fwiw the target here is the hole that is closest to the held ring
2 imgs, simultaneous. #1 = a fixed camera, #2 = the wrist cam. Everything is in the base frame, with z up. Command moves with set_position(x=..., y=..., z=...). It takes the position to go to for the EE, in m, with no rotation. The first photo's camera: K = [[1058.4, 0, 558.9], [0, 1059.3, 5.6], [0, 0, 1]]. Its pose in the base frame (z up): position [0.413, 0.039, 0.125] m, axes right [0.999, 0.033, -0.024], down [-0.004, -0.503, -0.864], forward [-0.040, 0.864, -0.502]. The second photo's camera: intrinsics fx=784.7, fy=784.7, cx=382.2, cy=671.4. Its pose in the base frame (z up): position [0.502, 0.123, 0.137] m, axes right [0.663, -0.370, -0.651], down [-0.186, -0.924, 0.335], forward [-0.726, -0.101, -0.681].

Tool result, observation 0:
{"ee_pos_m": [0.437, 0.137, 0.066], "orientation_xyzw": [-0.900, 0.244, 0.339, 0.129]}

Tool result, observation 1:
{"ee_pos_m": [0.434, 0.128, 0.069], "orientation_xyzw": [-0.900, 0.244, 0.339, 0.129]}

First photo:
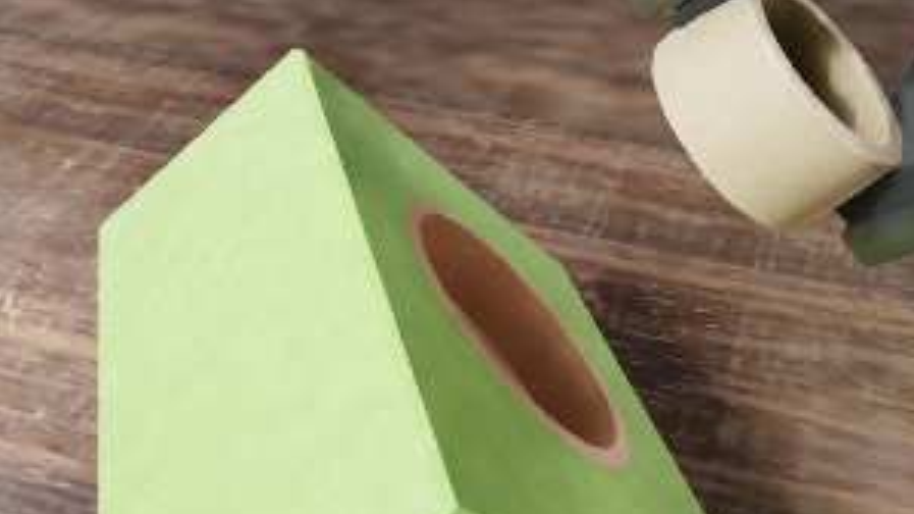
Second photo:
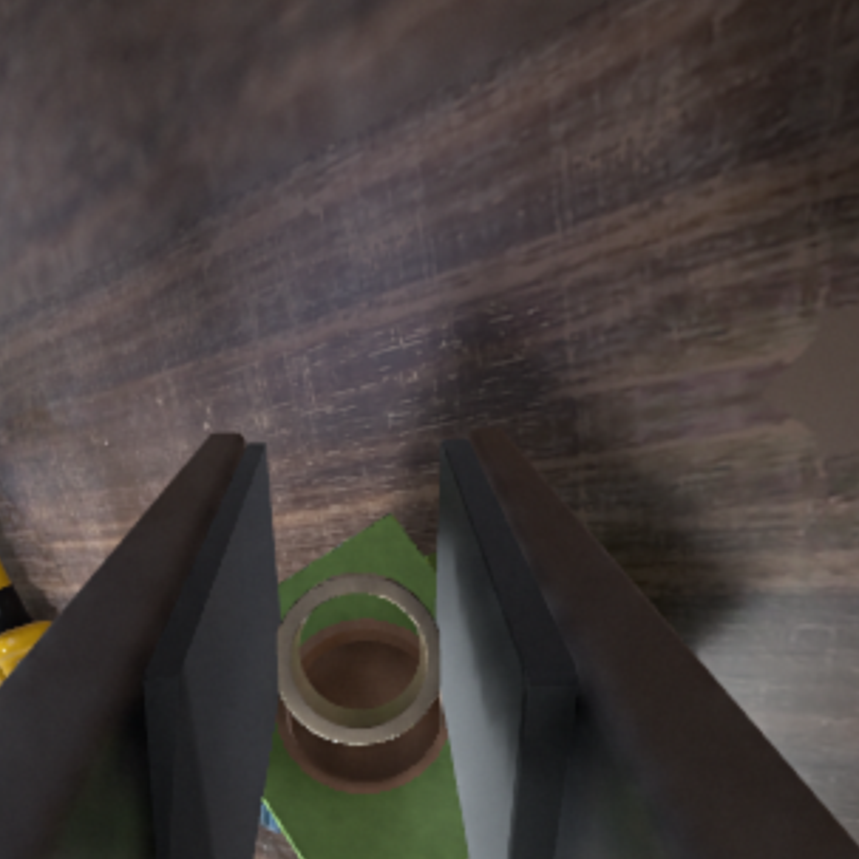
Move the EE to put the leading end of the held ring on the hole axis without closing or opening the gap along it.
set_position(x=0.434, y=0.127, z=0.070)

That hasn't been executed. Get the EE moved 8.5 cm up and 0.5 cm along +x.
set_position(x=0.439, y=0.128, z=0.154)
